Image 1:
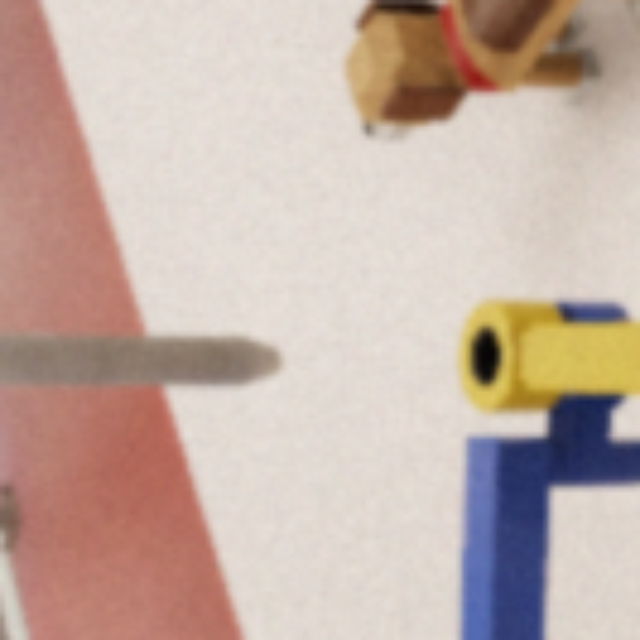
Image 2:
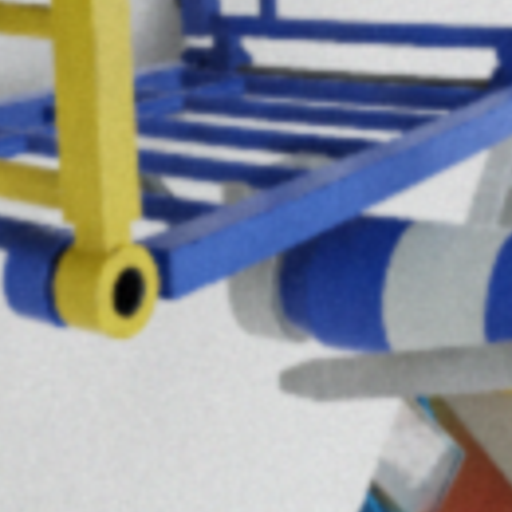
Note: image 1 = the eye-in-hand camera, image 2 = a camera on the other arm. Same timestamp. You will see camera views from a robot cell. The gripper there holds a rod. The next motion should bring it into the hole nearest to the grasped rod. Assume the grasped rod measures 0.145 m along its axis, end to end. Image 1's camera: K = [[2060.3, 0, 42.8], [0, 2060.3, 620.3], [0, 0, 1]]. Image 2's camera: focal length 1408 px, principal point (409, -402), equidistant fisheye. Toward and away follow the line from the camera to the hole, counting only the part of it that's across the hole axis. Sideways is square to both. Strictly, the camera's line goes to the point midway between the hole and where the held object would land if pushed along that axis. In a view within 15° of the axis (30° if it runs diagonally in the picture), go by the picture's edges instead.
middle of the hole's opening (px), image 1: (484, 356)
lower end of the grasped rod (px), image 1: (273, 361)
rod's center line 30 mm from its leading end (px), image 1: (69, 360)
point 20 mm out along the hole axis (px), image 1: (339, 357)
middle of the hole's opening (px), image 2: (129, 292)
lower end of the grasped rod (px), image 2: (286, 381)
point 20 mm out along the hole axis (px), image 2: (250, 315)
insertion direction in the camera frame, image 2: [-0.89, 0.10, 0.44]
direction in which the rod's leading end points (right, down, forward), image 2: [-0.85, 0.33, 0.40]
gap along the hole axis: 24.7 mm
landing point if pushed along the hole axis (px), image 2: (136, 349)
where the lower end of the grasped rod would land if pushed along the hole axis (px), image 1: (449, 360)
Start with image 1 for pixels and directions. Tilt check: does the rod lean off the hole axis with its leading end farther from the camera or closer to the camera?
farther
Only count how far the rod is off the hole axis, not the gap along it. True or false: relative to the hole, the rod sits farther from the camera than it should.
True
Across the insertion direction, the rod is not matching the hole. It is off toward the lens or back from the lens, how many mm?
Back from the lens, 8.9 mm.
